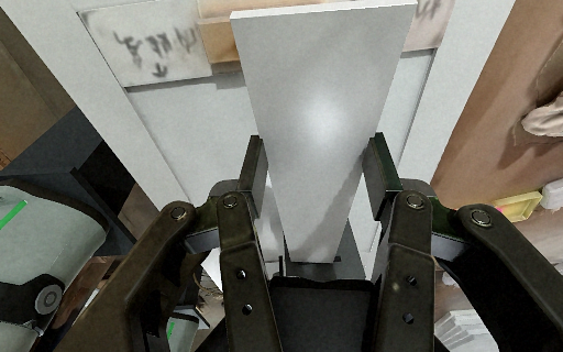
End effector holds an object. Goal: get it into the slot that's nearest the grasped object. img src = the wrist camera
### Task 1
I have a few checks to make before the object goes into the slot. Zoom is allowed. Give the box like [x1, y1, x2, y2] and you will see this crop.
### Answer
[210, 120, 410, 320]
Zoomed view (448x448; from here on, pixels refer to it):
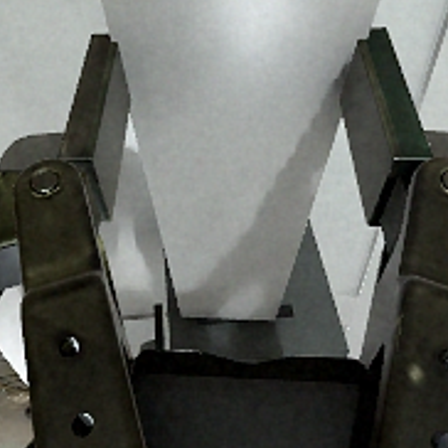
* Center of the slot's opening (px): (244, 314)
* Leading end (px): (228, 314)
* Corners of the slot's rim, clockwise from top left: (196, 313), (291, 304), (294, 316), (197, 325)
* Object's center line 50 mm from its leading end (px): (228, 288)
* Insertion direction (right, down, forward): [0.10, 0.70, 0.70]
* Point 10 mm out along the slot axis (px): (244, 307)
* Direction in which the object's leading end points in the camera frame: [0.10, 0.55, 0.83]
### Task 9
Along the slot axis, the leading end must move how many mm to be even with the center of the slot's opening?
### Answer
Unclear at this size: roughly 0 to 25 mm. A closer look would help.
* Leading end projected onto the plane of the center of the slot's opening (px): (228, 319)
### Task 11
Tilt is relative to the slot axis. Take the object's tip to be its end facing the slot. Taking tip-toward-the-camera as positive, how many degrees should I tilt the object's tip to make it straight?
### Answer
11 degrees
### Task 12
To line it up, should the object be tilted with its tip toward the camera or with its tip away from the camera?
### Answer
Tilt it 11° with its tip toward the camera.
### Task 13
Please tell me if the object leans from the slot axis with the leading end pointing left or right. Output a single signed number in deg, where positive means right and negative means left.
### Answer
-1
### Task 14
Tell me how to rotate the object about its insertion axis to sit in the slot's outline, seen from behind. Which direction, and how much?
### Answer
Counterclockwise, 8 degrees
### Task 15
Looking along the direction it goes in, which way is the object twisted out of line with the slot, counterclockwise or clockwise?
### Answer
It's twisted 8° clockwise out of line.
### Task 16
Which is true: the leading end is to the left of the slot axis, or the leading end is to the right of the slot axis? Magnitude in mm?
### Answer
Left, 9.6 mm
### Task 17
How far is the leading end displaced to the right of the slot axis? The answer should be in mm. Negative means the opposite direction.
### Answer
-9.6
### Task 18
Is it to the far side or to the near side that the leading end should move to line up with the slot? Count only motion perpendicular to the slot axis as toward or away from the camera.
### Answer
Far side
